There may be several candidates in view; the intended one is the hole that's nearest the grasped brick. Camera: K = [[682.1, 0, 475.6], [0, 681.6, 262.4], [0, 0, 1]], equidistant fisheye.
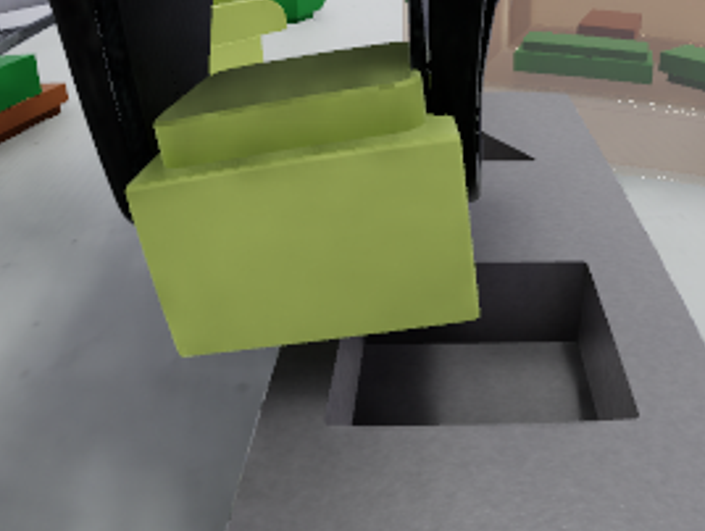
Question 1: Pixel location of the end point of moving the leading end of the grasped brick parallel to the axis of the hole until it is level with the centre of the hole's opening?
(339, 316)

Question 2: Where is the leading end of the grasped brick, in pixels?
(334, 268)

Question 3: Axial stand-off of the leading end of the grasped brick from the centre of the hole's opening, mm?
7.0 mm

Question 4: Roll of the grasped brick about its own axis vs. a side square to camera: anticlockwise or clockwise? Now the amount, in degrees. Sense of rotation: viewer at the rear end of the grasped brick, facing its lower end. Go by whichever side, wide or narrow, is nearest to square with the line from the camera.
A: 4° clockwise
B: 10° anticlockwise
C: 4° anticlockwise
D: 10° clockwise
D

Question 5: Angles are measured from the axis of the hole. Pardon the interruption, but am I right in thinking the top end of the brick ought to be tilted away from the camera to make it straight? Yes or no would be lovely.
No

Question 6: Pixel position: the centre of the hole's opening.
(477, 330)

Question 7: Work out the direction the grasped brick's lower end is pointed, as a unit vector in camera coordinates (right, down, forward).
[0.09, 0.88, 0.46]

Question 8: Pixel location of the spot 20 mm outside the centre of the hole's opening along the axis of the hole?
(479, 177)

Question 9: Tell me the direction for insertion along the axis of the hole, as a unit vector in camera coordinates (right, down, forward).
[-0.01, 0.86, 0.50]

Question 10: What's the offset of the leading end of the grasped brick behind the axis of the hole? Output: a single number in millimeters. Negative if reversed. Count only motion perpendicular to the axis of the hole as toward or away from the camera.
4.5

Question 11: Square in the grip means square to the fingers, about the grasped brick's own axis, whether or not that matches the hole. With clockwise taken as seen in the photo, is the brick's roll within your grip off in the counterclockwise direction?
Yes

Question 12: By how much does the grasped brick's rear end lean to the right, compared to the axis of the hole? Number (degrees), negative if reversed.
-6

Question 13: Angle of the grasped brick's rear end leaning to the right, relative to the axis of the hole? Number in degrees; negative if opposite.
-6

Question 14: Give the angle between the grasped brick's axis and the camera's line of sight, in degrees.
64°

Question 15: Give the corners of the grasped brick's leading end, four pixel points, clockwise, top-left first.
(236, 232), (454, 201), (480, 320), (178, 359)

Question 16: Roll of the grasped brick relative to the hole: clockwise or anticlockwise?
Anticlockwise

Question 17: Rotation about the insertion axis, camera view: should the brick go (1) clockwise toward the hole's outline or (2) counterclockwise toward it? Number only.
1
